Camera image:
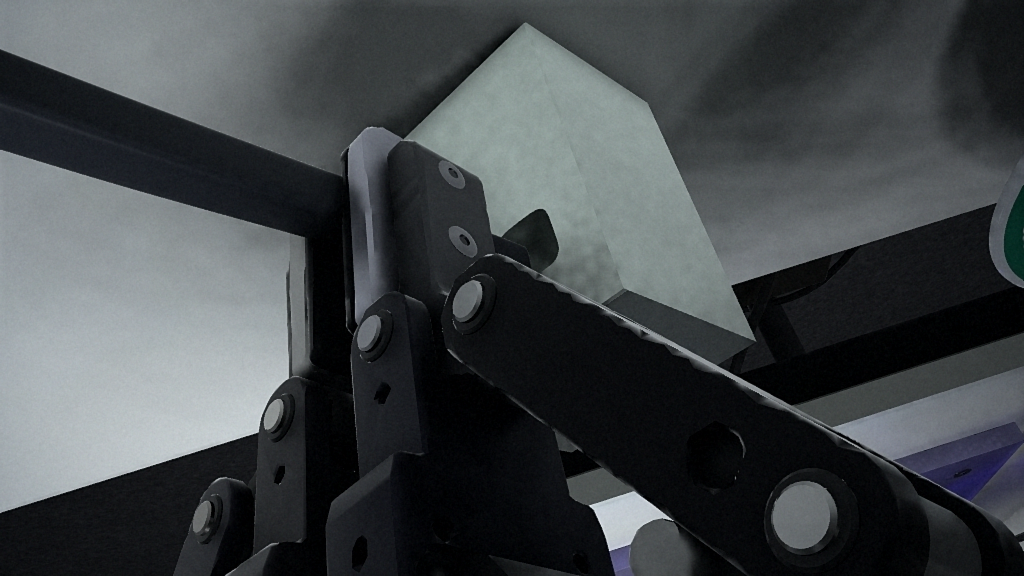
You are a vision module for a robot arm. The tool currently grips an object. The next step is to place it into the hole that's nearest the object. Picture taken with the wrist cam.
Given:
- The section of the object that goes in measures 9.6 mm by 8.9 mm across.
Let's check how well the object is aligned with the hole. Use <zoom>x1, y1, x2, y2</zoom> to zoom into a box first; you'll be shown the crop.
<zoom>380, 140, 630, 390</zoom>
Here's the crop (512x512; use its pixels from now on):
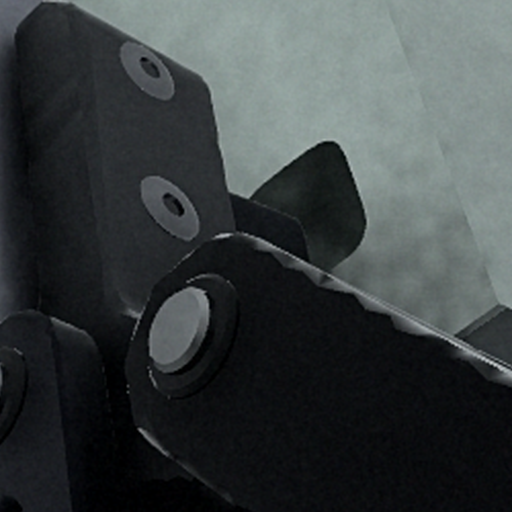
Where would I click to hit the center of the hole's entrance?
[301, 221]
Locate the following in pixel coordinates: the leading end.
[278, 270]
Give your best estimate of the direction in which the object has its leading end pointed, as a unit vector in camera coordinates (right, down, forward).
[0.69, 0.21, 0.69]
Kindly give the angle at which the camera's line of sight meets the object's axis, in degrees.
46.2°
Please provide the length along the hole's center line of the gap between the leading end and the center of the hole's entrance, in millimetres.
1.2 mm
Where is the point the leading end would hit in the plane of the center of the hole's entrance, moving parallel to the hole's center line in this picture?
[286, 274]
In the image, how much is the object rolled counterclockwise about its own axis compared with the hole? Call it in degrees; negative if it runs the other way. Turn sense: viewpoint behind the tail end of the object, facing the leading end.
-10.0
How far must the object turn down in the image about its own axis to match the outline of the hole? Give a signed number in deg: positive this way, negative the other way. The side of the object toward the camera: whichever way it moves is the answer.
-10.0
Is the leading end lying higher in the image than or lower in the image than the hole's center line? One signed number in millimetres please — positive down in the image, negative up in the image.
5.1
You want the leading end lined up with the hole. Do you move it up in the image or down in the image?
up
